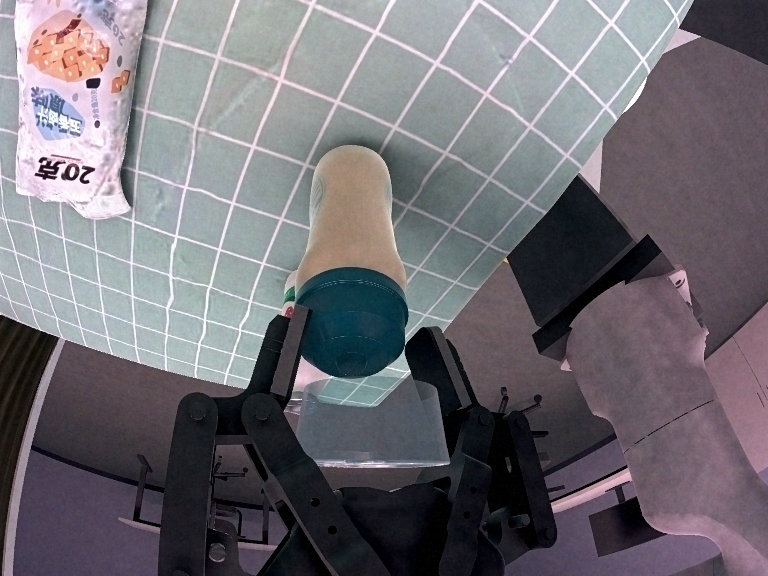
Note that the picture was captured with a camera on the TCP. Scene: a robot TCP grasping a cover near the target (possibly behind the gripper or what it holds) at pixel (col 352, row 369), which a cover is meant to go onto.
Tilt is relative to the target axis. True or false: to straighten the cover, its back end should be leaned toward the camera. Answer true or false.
true
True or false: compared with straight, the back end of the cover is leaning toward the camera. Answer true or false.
false
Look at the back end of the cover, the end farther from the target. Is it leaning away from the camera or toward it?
Away
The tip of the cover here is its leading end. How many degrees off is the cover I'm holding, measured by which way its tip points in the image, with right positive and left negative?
4°
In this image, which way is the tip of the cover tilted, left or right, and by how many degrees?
Right, 4 degrees
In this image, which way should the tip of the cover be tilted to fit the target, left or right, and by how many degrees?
Left, 4 degrees
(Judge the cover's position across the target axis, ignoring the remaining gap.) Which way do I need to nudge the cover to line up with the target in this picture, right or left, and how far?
Left, 6.4 mm
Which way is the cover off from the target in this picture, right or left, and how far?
Right, 6.4 mm
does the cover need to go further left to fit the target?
yes
